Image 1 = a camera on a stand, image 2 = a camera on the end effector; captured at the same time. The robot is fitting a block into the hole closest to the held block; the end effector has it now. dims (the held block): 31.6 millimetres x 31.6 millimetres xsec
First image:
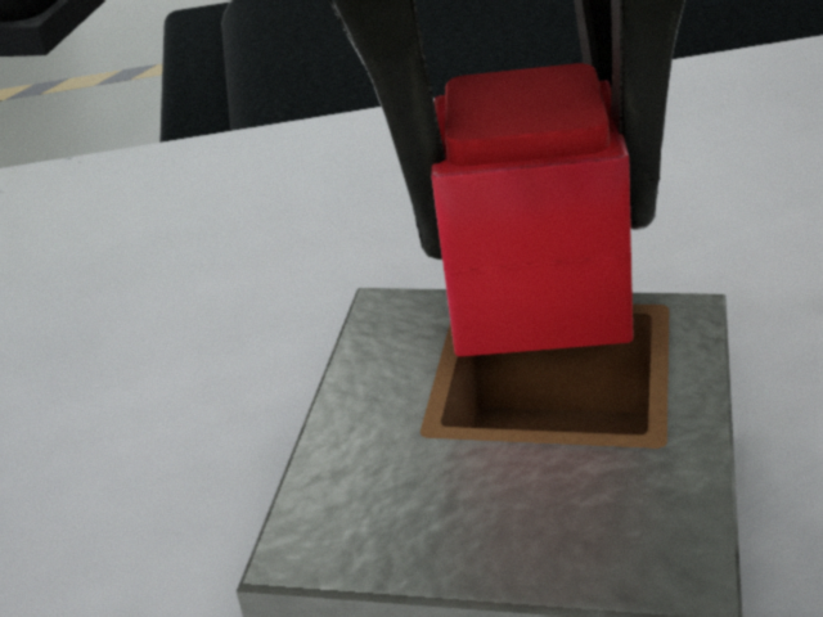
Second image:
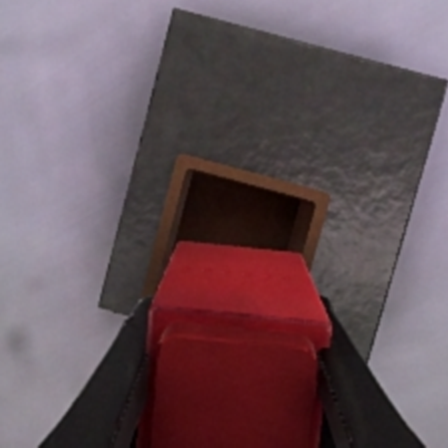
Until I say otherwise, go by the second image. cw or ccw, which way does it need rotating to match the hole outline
cw

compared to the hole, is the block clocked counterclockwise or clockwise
counterclockwise

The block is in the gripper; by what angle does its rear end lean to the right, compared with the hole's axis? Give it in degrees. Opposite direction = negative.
1

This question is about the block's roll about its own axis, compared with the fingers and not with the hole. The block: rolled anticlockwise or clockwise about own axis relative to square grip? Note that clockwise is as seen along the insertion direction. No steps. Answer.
Clockwise

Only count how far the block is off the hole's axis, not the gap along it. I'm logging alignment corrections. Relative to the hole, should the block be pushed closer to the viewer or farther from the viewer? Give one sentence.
It should be pushed closer to the viewer.

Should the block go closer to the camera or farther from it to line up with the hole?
Closer
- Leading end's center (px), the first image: [538, 299]
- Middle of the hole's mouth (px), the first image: [551, 367]
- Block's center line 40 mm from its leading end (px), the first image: [523, 103]
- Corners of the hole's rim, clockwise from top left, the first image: [469, 309], [652, 313], [647, 435], [439, 426]
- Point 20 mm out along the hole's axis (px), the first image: [546, 274]
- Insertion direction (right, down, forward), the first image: [0.10, 0.82, 0.56]
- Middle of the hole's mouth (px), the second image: [234, 249]
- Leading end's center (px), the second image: [233, 308]
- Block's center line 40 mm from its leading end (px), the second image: [231, 417]
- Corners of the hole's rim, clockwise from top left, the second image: [186, 167], [316, 202], [281, 329], [153, 295]
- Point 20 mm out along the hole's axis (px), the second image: [232, 277]
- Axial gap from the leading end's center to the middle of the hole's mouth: 6.0 mm
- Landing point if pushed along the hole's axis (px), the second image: [234, 298]
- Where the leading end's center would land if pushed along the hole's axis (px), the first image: [539, 325]

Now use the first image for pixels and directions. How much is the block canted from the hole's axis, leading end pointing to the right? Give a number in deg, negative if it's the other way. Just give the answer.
1
